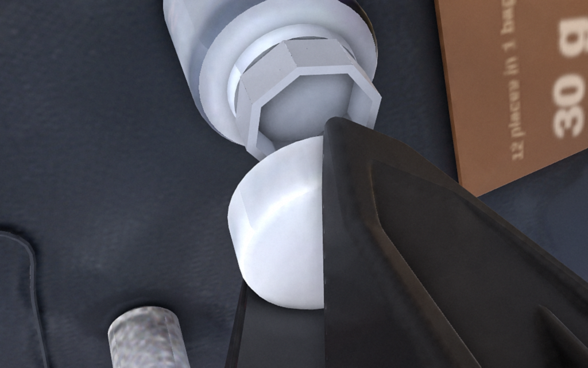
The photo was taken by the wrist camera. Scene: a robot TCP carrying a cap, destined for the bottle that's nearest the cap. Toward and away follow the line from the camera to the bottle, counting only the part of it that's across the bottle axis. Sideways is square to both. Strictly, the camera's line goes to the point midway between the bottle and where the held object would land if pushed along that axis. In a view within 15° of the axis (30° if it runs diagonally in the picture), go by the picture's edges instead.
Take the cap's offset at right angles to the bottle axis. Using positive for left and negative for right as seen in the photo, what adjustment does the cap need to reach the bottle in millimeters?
-5 mm
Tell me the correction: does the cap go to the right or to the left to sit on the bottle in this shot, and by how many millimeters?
To the right, 5 millimeters
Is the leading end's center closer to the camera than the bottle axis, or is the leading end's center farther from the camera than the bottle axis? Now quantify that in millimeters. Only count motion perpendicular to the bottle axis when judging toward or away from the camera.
7 mm farther
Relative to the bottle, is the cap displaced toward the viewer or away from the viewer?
Away from the viewer
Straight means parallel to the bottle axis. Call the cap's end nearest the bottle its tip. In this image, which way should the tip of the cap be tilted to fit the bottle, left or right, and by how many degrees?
Left, 2 degrees
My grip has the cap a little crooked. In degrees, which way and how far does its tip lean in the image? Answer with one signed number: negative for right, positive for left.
-2°
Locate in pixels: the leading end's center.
[314, 198]
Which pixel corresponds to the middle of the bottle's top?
[314, 124]
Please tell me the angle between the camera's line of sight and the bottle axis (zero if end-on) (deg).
42
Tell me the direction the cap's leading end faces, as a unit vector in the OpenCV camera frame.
[-0.25, -0.67, 0.70]
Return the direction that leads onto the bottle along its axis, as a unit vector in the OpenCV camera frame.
[-0.29, -0.65, 0.70]
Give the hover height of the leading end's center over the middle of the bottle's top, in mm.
8
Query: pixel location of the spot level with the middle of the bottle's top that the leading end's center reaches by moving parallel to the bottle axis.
[299, 166]
